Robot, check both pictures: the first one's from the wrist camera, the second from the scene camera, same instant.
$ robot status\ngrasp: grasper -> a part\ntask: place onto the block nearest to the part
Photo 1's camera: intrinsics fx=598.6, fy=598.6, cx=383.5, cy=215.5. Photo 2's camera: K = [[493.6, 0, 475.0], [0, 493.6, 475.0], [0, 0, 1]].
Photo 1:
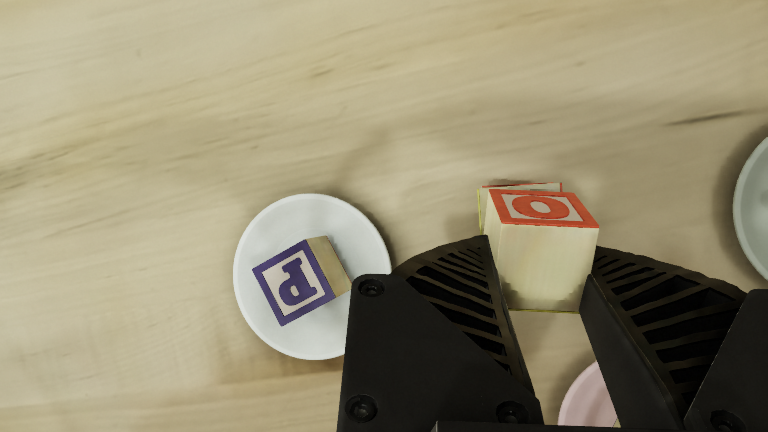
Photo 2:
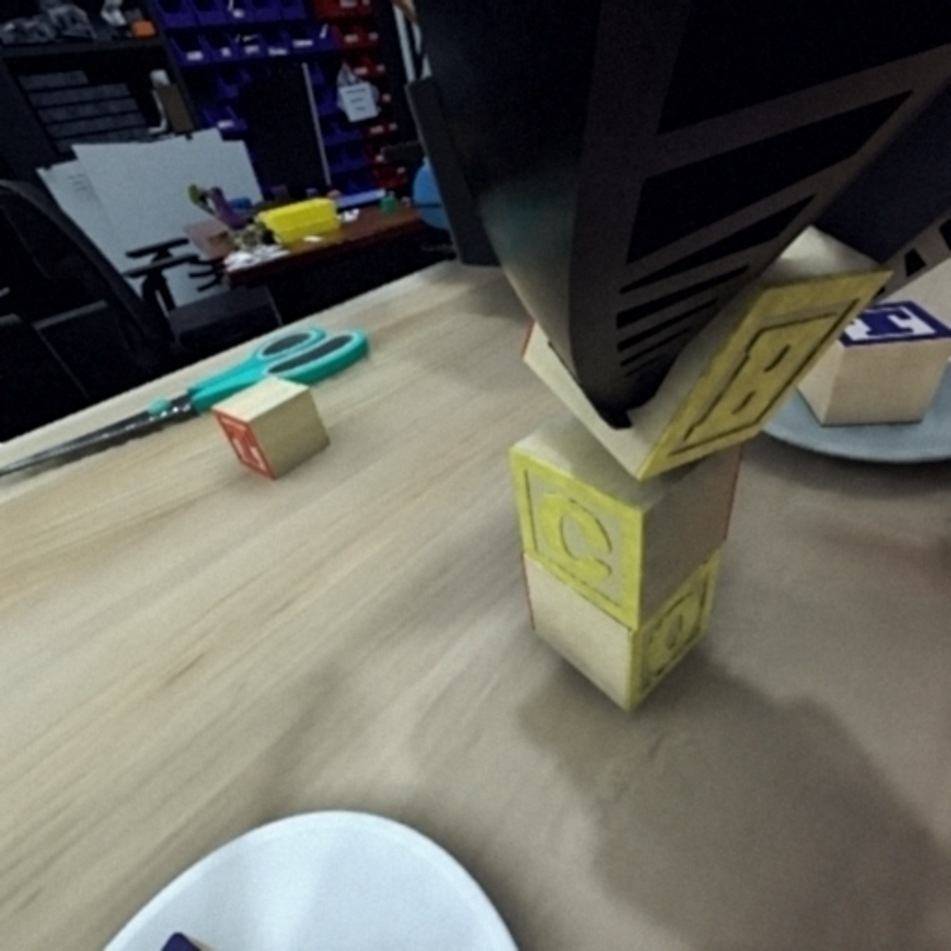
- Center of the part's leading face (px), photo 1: [525, 230]
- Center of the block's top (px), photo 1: [521, 225]
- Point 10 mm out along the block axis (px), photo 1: [522, 226]
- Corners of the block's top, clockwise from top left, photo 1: [477, 188], [561, 182], [567, 262], [483, 266]
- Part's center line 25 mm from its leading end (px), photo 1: [541, 263]
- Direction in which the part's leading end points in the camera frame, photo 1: [0.03, -0.38, 0.92]
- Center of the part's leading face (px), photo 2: [637, 396]
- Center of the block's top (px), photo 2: [623, 435]
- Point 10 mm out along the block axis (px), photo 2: [624, 386]
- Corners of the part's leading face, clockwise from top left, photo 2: [520, 357], [636, 335], [756, 435], [637, 482]
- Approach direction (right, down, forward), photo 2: [0.16, 0.79, 0.59]
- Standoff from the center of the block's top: 0.8 cm
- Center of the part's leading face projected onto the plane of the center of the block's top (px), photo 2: [635, 436]
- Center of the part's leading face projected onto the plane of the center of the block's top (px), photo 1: [525, 229]

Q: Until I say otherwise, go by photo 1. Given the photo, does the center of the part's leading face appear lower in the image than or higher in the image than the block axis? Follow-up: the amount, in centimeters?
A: Lower, 0.2 cm

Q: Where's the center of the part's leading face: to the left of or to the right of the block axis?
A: Right

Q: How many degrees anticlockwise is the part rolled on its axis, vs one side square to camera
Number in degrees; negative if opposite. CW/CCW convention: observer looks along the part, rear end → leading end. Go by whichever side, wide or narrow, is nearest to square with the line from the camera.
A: -30

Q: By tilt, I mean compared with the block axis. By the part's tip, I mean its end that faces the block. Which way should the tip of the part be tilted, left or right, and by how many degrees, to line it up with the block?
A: Right, 10 degrees

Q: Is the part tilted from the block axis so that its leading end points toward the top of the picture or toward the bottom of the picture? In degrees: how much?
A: Up, 21°

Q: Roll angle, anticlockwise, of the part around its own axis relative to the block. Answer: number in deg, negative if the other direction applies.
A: -9

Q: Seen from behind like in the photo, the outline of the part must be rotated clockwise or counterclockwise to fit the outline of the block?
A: counterclockwise

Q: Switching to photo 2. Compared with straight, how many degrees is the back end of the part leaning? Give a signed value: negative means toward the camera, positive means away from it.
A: -6°

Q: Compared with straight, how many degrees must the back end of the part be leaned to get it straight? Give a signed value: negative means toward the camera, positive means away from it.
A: +6°

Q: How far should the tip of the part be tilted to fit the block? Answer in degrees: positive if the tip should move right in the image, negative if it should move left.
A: +23°
